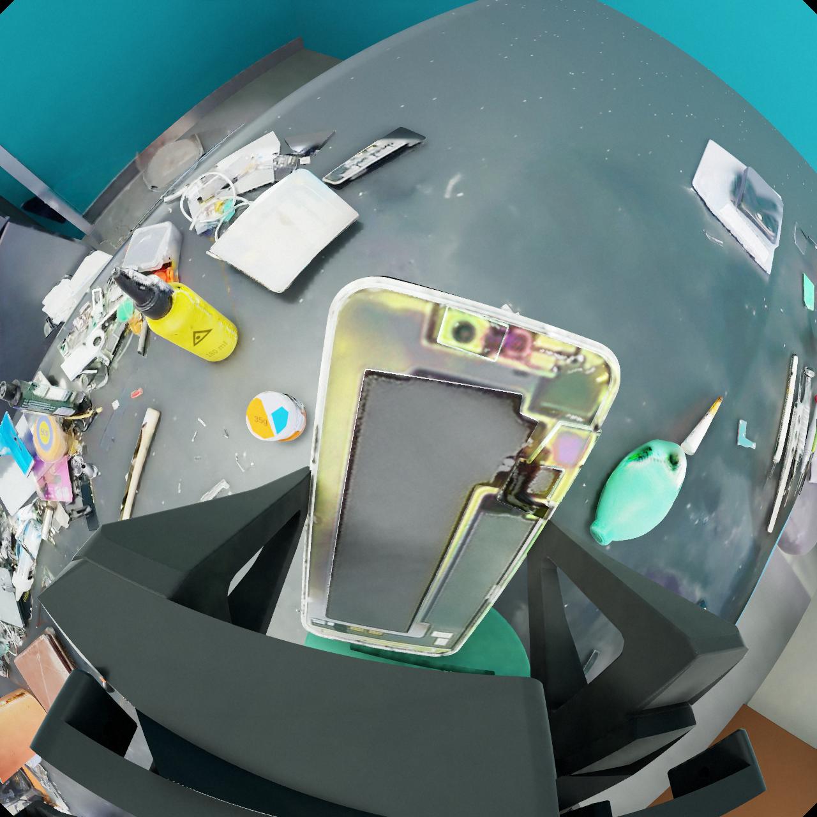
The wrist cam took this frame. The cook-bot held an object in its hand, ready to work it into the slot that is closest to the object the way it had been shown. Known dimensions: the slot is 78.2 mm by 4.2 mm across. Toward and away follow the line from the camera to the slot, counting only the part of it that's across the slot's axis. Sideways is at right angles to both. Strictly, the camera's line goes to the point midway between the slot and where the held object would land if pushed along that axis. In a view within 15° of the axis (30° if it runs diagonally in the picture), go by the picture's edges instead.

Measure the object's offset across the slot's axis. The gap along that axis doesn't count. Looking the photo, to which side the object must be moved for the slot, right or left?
Right
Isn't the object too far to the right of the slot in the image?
No
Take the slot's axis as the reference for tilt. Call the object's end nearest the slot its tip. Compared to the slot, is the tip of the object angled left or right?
Left.
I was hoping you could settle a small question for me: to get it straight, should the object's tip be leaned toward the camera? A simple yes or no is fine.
Yes
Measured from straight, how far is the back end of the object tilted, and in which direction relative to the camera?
3°, toward the camera
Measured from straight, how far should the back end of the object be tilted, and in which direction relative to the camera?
3°, away from the camera
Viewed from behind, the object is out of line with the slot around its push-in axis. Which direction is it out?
Counterclockwise
